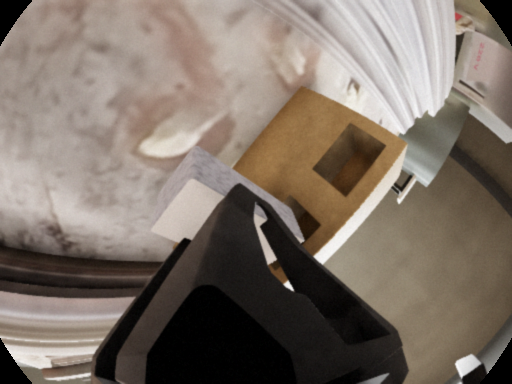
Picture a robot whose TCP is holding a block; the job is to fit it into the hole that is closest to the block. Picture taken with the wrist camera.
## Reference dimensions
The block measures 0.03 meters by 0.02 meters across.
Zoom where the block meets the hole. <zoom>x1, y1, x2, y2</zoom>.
<zoom>140, 70, 410, 340</zoom>
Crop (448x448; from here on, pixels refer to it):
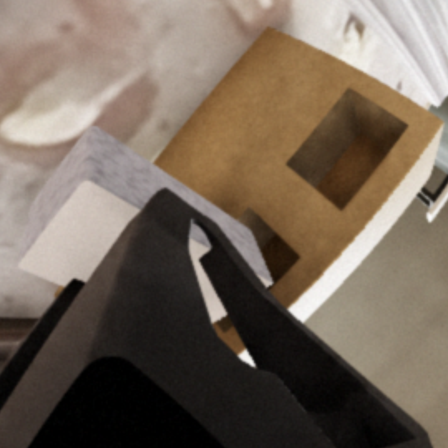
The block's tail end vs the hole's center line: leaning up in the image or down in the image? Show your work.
Leading end at (225, 283)
50 mm back along its center line: (80, 211)
If it were straight, that would be at (101, 267)
The difference has a component of 54.4 px up in the image
At about 4.91 px/mm, that's 54.4 / 4.91 = 11.1 mm
Its tail end leans asin(11.1 / 50) = 13° that way, so its leading end points down in the image
Answer: up
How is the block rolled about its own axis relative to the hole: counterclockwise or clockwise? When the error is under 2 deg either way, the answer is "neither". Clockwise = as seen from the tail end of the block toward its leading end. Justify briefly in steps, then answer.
Across its leading end, its midline runs from (191, 307) to (263, 255)
Matched to the hole, that would run from (194, 315) to (259, 247)
So it's rolled about 13° clockwise
Answer: clockwise
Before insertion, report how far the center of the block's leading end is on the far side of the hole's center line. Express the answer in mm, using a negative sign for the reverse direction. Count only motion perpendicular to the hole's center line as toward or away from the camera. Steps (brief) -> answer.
Leading end at (225, 283), hole at (237, 270)
Gap along the axis ≈ 5.2 mm
Pushed straight in, it lands at (233, 283)
Its miss has a component of 2.4 px farther from the camera
Scale that way ≈ 2.84 px/mm
Offset = 2.4 / 2.84 = 0.8 mm
Answer: 0.8
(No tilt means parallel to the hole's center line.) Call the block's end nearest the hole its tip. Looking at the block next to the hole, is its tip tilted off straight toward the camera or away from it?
Its tip is tilted off toward the camera.
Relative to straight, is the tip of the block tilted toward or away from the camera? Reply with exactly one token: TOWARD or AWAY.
TOWARD
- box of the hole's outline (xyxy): [182, 206, 300, 333]
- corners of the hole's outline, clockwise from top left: (249, 206), (300, 257), (224, 333), (182, 280)
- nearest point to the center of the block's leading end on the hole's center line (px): (230, 268)
